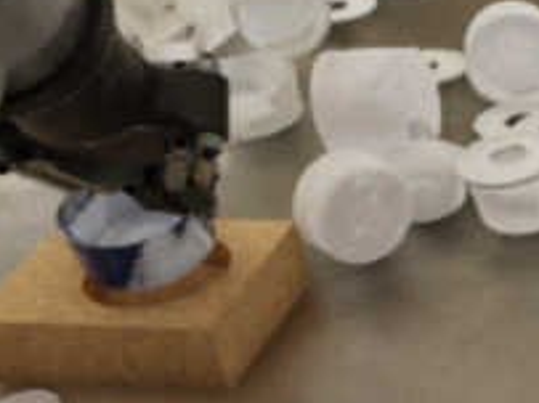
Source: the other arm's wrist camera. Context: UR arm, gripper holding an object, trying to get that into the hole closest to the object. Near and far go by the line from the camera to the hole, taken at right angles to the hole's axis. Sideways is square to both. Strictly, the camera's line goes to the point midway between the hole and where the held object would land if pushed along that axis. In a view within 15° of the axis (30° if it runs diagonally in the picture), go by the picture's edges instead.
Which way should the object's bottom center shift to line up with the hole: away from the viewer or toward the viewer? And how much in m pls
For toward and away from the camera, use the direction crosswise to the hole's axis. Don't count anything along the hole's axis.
Hard to tell from this view: probably between 0.009 m toward and 0.002 m away. I'd look again from closer, or from another side.
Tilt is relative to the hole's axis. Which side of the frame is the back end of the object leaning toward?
Left
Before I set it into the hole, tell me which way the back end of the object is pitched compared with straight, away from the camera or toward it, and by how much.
Toward the camera by 10°
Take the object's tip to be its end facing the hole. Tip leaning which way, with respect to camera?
Away from the camera.
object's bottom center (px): [151, 249]
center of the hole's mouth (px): [157, 269]
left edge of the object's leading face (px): [86, 270]
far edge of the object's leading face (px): [137, 214]
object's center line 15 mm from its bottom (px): [139, 224]
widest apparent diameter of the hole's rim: 153 px
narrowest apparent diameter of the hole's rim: 67 px
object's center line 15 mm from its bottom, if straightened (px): [140, 220]
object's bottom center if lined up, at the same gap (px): [151, 252]
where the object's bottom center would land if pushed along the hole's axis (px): [157, 266]
